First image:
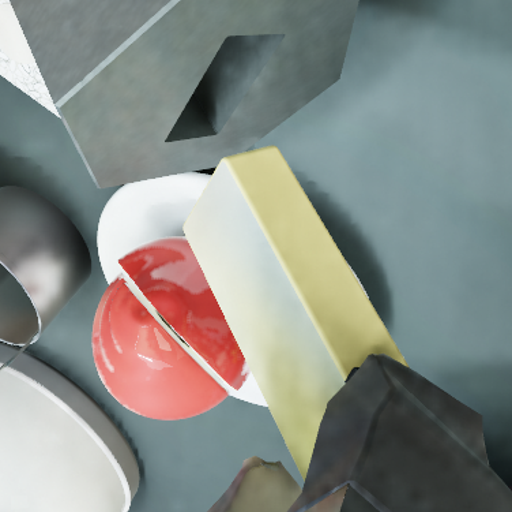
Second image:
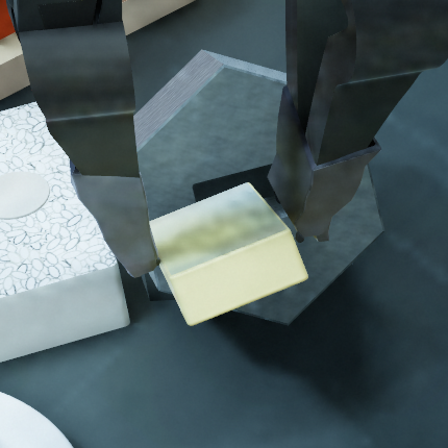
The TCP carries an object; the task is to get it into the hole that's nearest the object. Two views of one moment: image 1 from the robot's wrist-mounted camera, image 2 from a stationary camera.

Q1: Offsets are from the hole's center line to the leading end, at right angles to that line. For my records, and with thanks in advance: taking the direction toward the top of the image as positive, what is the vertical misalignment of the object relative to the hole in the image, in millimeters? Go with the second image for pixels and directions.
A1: -4.8 mm

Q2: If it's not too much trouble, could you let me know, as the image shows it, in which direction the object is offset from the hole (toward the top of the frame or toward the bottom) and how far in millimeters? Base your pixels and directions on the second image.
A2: Toward the bottom of the frame, 4.8 mm

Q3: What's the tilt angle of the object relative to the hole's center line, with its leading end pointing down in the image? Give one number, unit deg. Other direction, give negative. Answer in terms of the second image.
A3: 0

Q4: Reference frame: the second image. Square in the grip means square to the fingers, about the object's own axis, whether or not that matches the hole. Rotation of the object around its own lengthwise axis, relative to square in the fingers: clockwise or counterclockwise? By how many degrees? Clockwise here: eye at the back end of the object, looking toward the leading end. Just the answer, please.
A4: Counterclockwise, 14 deg

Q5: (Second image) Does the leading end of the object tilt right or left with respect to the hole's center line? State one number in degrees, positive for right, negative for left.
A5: 1

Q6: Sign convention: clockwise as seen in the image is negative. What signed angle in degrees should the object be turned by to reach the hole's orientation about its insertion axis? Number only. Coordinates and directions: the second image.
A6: -7

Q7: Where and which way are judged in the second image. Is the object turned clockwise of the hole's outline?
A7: No.
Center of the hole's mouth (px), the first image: (221, 91)
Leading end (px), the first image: (225, 186)
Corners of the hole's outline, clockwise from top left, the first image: (226, 35), (286, 33), (218, 134), (163, 142)
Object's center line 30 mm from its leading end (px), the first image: (307, 340)
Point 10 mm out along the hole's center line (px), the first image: (248, 136)
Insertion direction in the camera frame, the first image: [-0.43, -0.78, 0.45]
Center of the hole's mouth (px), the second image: (256, 196)
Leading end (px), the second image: (204, 224)
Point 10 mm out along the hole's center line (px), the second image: (261, 201)
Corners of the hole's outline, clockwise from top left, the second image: (191, 184), (307, 154), (320, 207), (204, 238)
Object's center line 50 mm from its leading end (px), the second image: (226, 258)
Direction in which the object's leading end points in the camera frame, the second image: [-0.08, -0.14, 0.99]
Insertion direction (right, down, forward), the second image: [-0.09, -0.13, 0.99]
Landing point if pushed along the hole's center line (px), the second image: (199, 218)
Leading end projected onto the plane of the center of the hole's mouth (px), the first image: (198, 137)
